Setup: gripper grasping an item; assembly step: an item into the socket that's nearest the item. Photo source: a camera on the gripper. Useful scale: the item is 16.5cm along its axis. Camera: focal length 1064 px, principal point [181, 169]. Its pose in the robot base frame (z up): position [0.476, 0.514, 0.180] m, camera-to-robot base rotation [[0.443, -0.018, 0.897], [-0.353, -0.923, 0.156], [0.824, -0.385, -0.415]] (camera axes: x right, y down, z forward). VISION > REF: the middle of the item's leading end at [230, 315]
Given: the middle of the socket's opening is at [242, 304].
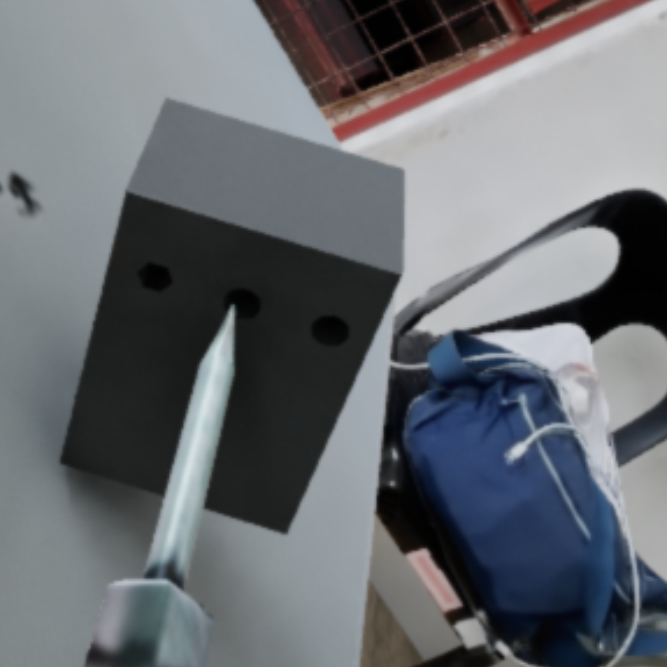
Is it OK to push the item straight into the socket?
No. Swing the item's back end 5.0 deg closer to the camera, pivoting on its leading end. Shift the item 1.6 mm right. Then guide it straight in.
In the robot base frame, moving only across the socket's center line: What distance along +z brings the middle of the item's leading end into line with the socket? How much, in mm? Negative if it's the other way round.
1.4
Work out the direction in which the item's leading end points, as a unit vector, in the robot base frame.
[0.81, 0.58, 0.06]
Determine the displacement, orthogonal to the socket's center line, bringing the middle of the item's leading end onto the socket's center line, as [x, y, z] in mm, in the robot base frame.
[0.5, -0.7, 1.4]
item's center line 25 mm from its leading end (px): [203, 425]
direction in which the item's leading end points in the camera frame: [0.21, -0.58, 0.79]
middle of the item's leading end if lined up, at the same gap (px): [239, 316]
